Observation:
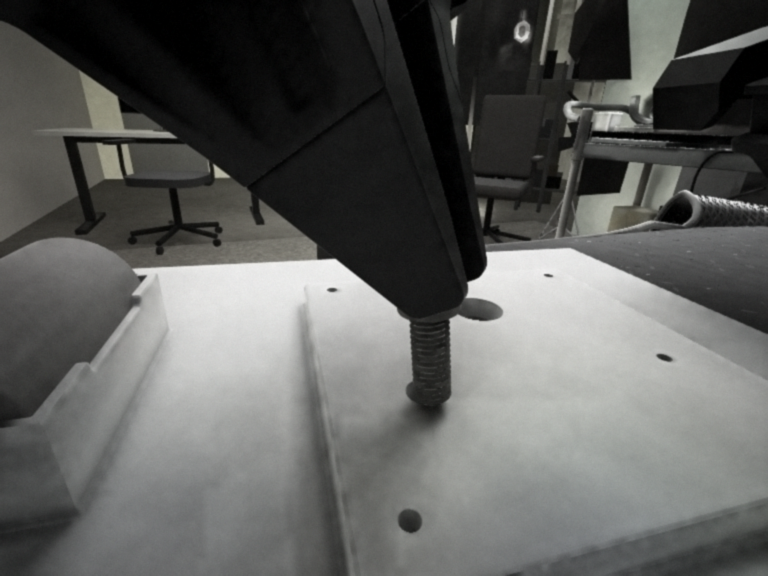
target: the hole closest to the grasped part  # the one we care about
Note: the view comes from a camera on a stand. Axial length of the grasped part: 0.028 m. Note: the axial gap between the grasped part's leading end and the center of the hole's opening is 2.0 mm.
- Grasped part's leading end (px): (432, 395)
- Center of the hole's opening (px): (425, 391)
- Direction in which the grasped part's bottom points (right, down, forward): [0.08, 0.94, 0.34]
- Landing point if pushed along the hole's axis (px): (431, 402)
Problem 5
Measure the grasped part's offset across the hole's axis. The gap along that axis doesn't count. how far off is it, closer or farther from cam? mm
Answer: closer, 3.5 mm
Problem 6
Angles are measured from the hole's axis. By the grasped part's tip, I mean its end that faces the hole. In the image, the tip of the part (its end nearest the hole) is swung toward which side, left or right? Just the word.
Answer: right
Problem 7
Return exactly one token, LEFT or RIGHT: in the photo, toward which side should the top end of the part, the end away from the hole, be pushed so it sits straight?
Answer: RIGHT
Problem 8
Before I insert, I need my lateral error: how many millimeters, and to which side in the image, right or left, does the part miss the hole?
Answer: 1.7 mm, right
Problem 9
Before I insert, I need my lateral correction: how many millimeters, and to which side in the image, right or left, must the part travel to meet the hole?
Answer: 1.7 mm, left
